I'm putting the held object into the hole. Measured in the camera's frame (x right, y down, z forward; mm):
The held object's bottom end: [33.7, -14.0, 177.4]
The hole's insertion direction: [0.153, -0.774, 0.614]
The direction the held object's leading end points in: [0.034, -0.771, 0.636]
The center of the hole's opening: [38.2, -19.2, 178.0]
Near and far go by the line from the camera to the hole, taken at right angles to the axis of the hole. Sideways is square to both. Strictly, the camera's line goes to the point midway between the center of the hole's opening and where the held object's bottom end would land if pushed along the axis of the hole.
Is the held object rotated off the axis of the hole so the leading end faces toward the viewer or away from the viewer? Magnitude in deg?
0.2 degrees away
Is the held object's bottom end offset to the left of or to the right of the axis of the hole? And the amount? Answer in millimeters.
4 mm left
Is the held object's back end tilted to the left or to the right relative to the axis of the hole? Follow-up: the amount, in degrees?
6.9 degrees right
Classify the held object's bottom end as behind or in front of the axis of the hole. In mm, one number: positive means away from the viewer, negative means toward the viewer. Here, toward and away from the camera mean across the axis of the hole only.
2
